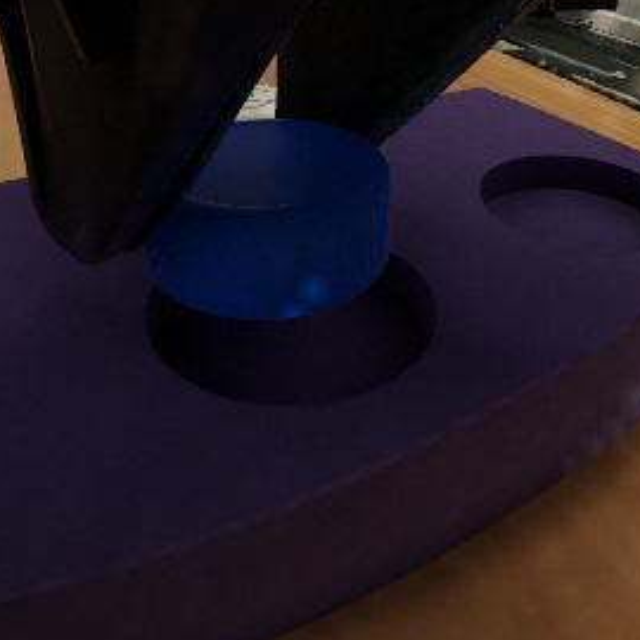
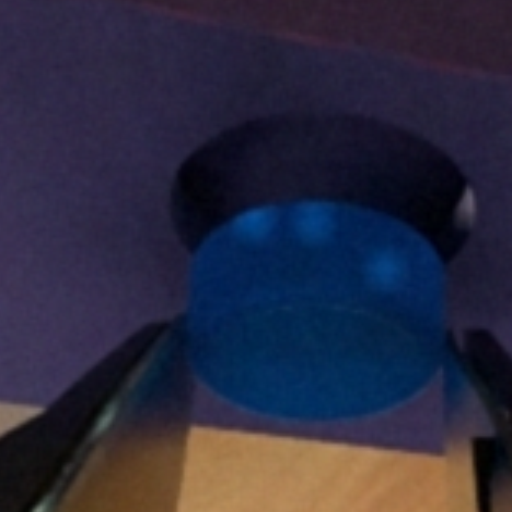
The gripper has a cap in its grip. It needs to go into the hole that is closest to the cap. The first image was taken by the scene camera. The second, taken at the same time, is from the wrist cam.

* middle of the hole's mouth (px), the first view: x=290, y=303
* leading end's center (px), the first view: x=266, y=246
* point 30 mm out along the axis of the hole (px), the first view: x=286, y=67
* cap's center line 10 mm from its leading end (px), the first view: x=263, y=174
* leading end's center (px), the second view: x=317, y=280
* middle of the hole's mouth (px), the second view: x=322, y=217
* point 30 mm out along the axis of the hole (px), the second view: x=315, y=436
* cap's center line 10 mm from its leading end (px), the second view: x=316, y=350
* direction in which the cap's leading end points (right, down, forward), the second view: [-0.02, -0.83, 0.56]
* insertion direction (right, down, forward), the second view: [-0.01, -0.83, 0.57]
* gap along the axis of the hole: 5.9 mm
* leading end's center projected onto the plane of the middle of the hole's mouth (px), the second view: x=319, y=241
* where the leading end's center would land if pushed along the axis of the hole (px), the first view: x=268, y=285
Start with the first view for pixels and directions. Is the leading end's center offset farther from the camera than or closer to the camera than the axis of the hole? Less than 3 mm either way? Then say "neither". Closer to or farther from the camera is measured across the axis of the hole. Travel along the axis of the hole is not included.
farther
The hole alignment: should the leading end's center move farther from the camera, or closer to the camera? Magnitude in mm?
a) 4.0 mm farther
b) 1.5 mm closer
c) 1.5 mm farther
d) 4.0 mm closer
d
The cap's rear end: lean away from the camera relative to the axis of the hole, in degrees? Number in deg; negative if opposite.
0
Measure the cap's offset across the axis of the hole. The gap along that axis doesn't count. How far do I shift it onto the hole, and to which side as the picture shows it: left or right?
2.8 mm to the right
